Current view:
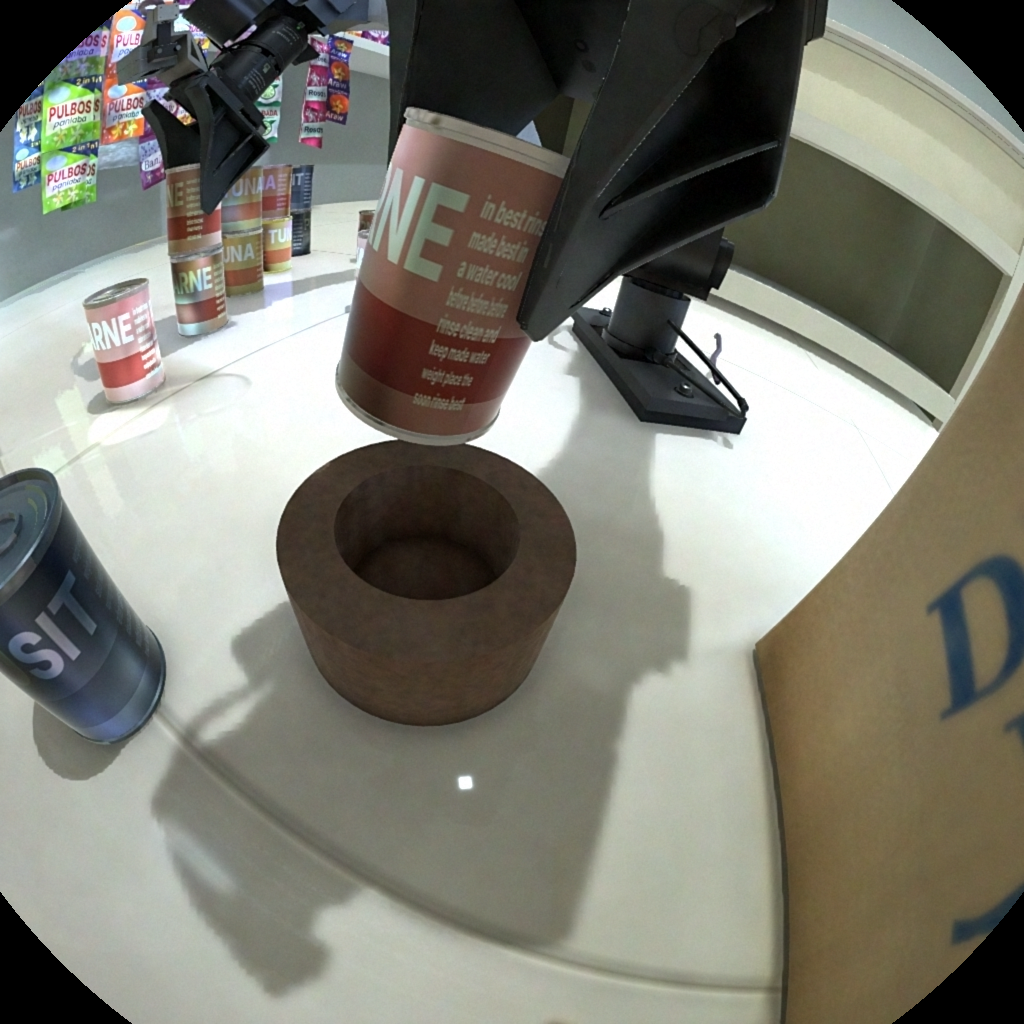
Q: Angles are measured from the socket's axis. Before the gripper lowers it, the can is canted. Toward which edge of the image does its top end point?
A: Right

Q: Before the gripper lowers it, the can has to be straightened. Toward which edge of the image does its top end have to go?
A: Left

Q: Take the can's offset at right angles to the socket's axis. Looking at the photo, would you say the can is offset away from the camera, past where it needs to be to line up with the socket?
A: Yes

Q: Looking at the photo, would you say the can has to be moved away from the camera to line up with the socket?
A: No

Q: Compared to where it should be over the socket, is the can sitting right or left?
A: left

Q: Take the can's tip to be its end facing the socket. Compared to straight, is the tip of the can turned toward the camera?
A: No

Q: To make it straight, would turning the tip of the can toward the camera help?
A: Yes
